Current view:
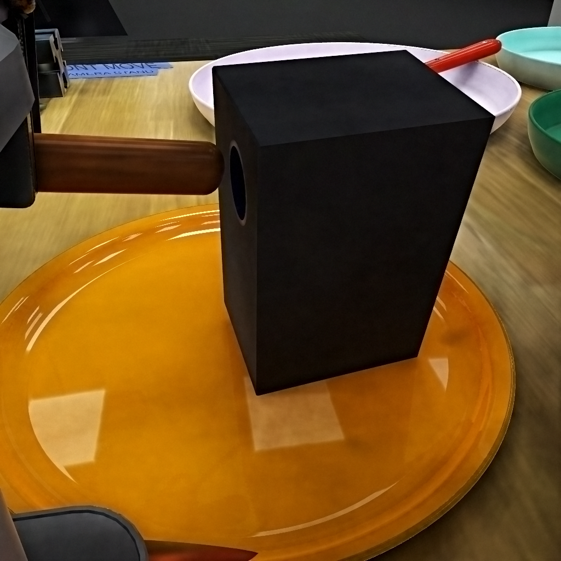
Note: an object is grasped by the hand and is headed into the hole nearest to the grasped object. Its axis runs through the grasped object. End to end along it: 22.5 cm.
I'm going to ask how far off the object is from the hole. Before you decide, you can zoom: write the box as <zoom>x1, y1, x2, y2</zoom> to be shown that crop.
<zoom>0, 40, 270, 310</zoom>
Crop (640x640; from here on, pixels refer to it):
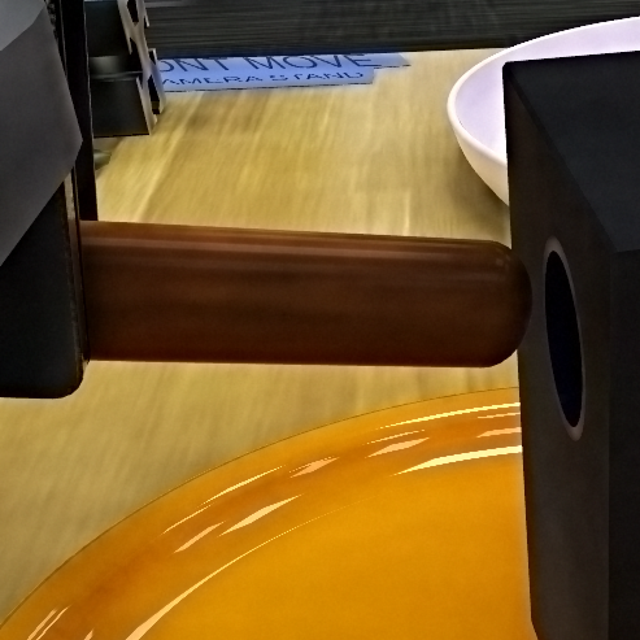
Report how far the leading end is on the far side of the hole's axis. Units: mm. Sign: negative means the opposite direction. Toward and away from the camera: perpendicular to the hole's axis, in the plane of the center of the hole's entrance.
-3.2
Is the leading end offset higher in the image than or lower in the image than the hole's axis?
Higher
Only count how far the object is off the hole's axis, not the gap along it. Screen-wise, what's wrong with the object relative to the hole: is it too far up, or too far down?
It's too far up on the screen.
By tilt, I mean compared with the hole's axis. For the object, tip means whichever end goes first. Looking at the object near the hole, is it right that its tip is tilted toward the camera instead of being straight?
No
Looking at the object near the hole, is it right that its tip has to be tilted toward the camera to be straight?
Yes
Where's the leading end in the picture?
[531, 306]
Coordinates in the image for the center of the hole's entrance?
[563, 341]
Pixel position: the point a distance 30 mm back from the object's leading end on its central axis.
[226, 292]
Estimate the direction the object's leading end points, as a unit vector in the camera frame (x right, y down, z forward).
[0.95, -0.02, 0.32]
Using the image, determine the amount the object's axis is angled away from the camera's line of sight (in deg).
78°
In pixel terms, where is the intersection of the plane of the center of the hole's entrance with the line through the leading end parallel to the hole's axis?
[563, 302]
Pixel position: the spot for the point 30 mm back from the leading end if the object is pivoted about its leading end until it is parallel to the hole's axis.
[233, 346]
